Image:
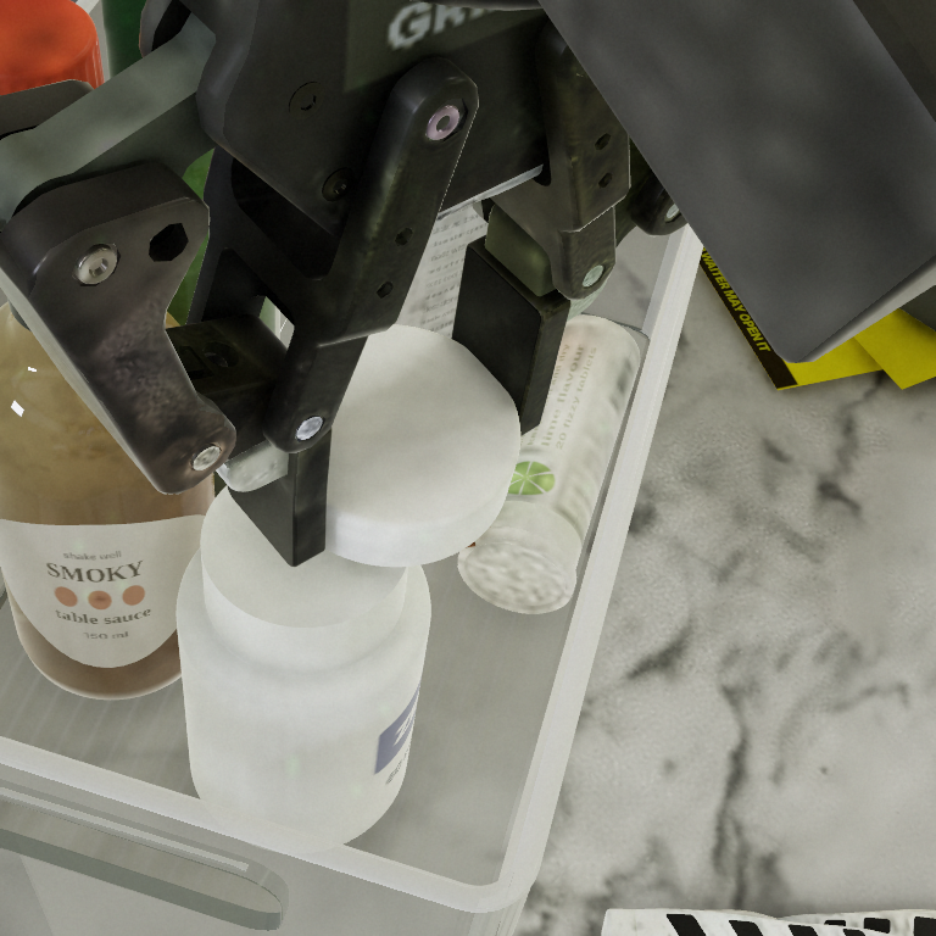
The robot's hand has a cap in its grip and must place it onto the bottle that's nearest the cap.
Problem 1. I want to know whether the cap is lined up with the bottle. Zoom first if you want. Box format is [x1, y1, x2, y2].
[60, 190, 590, 720]
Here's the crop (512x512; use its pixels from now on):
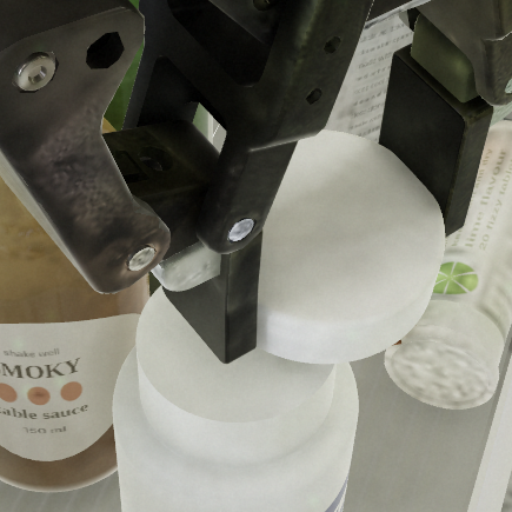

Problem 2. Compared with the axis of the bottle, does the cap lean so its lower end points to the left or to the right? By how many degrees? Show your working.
Lower end at (317, 262)
10 mm back along its center line: (322, 232)
If it were straight, that would be at (320, 230)
The difference has a component of 2.8 px to the right
At about 5.23 px/mm, that's 2.8 / 5.23 = 0.5 mm
Its back end leans asin(0.5 / 10) = 3° that way, so its lower end points to the left
Answer: Left, 3°

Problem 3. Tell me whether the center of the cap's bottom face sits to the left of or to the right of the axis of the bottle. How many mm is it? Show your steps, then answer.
Lower end at (317, 262), bottle at (238, 335)
Gap along the axis ≈ 14.3 mm
Pushed straight on, it lands at (313, 304)
Its miss has a component of 72.9 px to the right
Scale that way ≈ 4.94 px/mm
Offset = 72.9 / 4.94 = 14.8 mm
Answer: Right, 14.8 mm

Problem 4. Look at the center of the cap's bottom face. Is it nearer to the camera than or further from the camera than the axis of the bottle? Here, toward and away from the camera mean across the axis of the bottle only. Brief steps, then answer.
Lower end at (317, 262), bottle at (238, 335)
Gap along the axis ≈ 14.3 mm
Pushed straight on, it lands at (313, 304)
Its miss has a component of 34.9 px further from the camera
Scale that way ≈ 4.02 px/mm
Offset = 34.9 / 4.02 = 8.7 mm
Answer: Further

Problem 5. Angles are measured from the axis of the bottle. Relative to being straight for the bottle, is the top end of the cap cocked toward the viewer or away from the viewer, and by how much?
Toward the viewer, 3°
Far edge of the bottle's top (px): (244, 255)
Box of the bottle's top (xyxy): [135, 255, 339, 422]
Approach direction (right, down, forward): [-0.10, 0.61, 0.79]
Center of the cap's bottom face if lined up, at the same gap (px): (239, 293)
